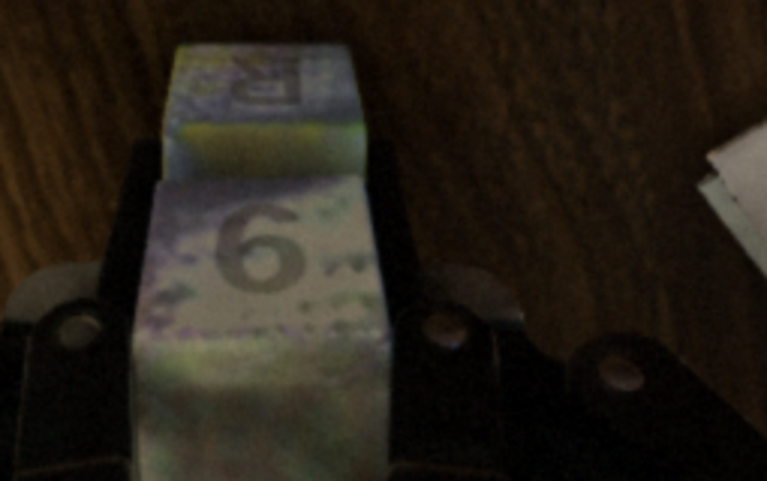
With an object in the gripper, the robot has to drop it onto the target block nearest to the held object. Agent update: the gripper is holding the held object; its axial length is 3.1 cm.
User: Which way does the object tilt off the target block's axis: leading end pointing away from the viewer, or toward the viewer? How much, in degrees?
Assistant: 4 degrees toward
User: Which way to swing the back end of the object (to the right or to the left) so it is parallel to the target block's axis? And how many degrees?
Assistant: 0 degrees
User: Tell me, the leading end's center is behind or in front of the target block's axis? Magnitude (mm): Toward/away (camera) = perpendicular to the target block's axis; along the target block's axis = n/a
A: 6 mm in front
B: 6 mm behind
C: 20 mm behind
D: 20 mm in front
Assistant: B
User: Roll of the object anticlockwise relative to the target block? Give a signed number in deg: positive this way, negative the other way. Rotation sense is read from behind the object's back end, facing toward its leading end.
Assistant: +1
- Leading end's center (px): [261, 262]
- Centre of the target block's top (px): [264, 218]
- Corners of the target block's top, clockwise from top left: [160, 126], [368, 125], [364, 307], [165, 307]
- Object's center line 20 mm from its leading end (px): [262, 371]
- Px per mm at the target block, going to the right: 6.9
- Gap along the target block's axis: 2 mm
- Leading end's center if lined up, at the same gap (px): [264, 225]
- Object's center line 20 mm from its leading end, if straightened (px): [263, 363]
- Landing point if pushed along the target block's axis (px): [261, 255]
